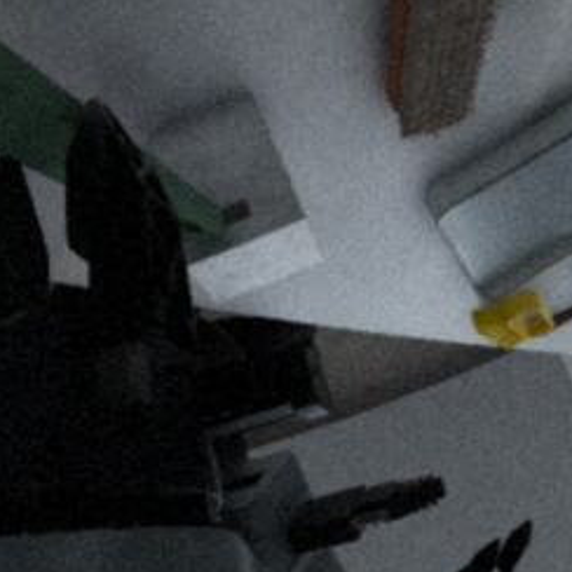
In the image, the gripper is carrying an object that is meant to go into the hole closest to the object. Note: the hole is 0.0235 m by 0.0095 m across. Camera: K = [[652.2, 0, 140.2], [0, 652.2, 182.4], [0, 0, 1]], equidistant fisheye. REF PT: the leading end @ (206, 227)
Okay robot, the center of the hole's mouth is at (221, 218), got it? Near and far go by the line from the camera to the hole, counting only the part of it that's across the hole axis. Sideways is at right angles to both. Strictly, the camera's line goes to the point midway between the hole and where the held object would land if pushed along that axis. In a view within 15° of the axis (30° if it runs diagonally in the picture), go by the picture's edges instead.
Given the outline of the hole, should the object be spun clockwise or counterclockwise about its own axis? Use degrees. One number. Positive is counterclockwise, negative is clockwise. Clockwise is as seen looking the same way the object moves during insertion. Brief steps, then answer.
Across its leading end, its midline runs from (206, 218) to (207, 237)
Matched to the hole, that would run from (203, 219) to (209, 236)
So it's rolled about 17° clockwise
Answer: +17
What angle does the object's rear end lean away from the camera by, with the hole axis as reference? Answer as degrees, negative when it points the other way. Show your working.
Leading end at (206, 227)
50 mm back along its center line: (145, 192)
If it were straight, that would be at (157, 159)
The difference has a component of 16.9 px towards the camera
At about 2.27 px/mm, that's 16.9 / 2.27 = 7.4 mm
Its rear end leans asin(7.4 / 50) = 9° that way, so its leading end points away from the camera
Answer: -9
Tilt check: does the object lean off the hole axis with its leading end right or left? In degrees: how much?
right, 11°
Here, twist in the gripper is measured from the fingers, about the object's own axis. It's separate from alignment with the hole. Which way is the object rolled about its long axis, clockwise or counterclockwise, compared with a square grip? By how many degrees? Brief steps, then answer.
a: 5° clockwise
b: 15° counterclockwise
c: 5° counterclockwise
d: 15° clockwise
Across its leading end, its midline runs from (206, 218) to (207, 237)
Square in the fingers, that would run from (204, 219) to (209, 236)
So it's rolled about 15° clockwise
Answer: d
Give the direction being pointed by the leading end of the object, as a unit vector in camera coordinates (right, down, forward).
[0.49, 0.29, 0.82]
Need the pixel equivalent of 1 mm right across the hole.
2.5
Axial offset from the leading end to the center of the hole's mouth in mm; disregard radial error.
3.5 mm
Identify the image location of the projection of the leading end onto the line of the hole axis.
(219, 214)
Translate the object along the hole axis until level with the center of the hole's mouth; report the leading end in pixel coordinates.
(209, 231)
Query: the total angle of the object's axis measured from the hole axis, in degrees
14°
